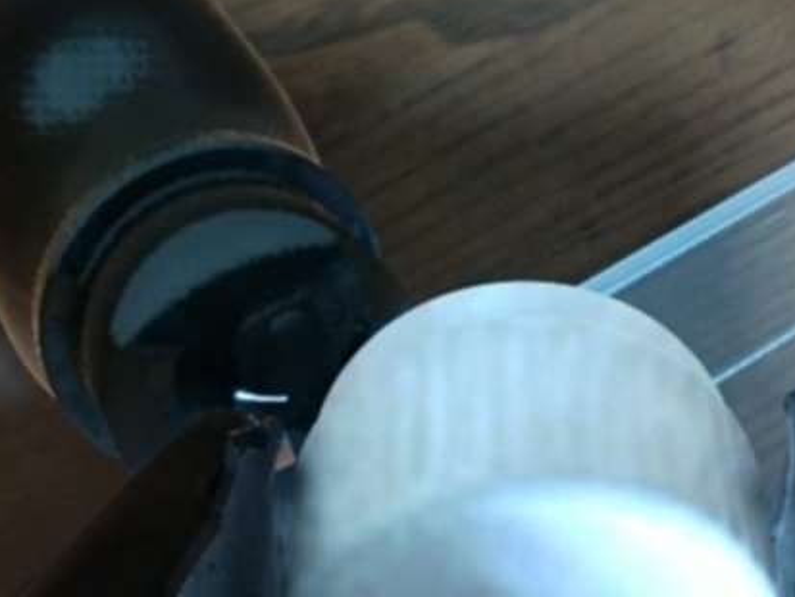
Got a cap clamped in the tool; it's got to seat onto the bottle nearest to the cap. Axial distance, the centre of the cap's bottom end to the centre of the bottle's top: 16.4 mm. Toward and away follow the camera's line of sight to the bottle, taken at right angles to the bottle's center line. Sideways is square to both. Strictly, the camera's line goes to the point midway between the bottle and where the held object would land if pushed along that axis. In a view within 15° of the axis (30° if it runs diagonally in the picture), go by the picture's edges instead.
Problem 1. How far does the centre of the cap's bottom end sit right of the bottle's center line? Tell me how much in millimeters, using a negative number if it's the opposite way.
+9.4
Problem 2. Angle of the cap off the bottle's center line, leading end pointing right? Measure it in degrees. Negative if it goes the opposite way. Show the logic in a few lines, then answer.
Leading end at (523, 465)
10 mm back along its center line: (527, 562)
If it were straight, that would be at (595, 537)
The difference has a component of 67.2 px left
At about 16.28 px/mm, that's 67.2 / 16.28 = 4.1 mm
Its rear end leans asin(4.1 / 10) = 24° that way, so its leading end points right
So: +24
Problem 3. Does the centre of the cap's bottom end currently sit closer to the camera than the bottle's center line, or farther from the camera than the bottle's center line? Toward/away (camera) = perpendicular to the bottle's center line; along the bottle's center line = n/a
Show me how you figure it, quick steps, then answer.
Leading end at (523, 465), bottle at (272, 381)
Gap along the axis ≈ 16.4 mm
Pushed straight on, it lands at (428, 370)
Its miss has a component of 96.7 px farther from the camera
Scale that way ≈ 11.15 px/mm
Offset = 96.7 / 11.15 = 8.7 mm
So: Farther
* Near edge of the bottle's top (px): (173, 272)
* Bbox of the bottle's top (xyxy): [109, 229, 422, 529]
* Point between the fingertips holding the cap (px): (524, 476)
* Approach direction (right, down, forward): [-0.42, -0.20, 0.88]
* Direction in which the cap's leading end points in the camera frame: [0.00, -0.34, 0.94]
